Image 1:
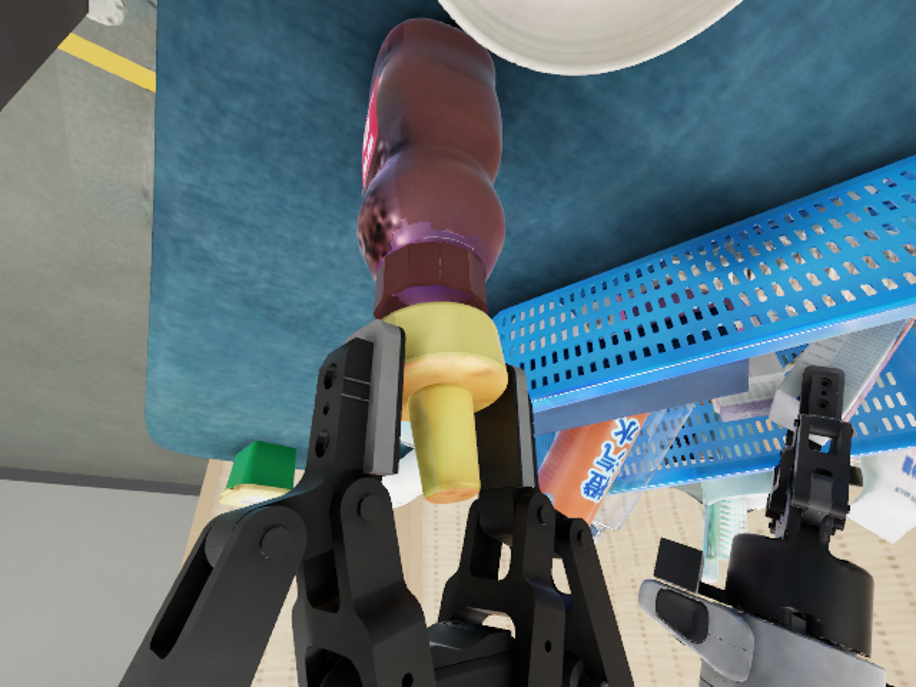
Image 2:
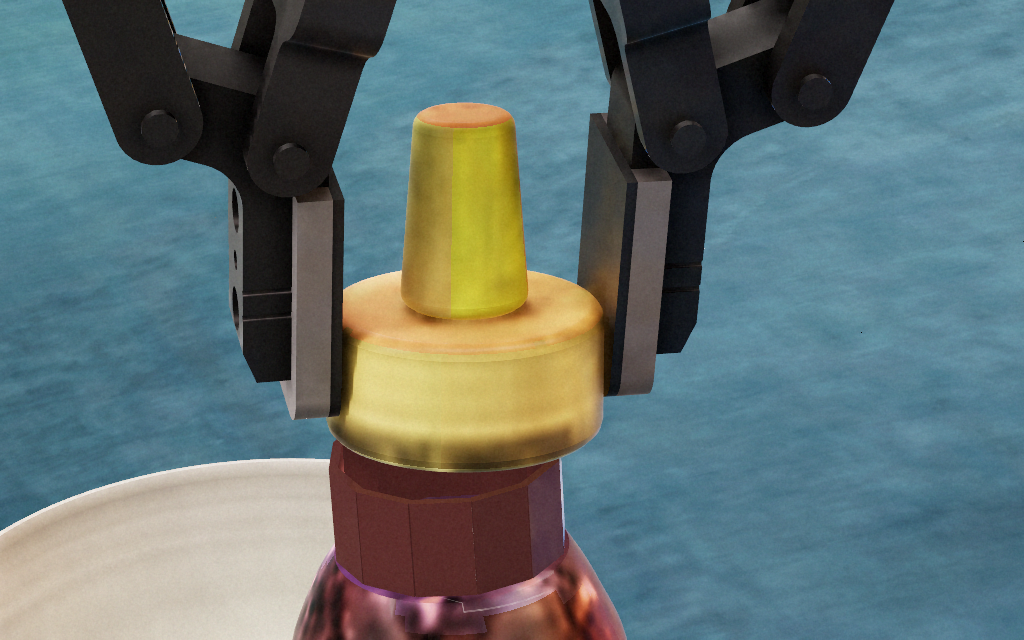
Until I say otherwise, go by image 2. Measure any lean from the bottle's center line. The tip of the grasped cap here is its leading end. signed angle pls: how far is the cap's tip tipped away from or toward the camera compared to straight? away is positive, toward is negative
-5°

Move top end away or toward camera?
toward

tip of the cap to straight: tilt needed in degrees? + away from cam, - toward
+5°

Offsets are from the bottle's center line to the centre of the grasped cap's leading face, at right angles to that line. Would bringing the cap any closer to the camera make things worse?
Yes

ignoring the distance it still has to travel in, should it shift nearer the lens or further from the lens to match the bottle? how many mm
further from the lens, 2.9 mm

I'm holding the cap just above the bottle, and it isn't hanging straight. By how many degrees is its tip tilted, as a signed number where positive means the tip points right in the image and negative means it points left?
-4°

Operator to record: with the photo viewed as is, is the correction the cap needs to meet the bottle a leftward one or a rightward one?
Leftward

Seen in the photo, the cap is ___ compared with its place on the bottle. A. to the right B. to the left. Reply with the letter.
A
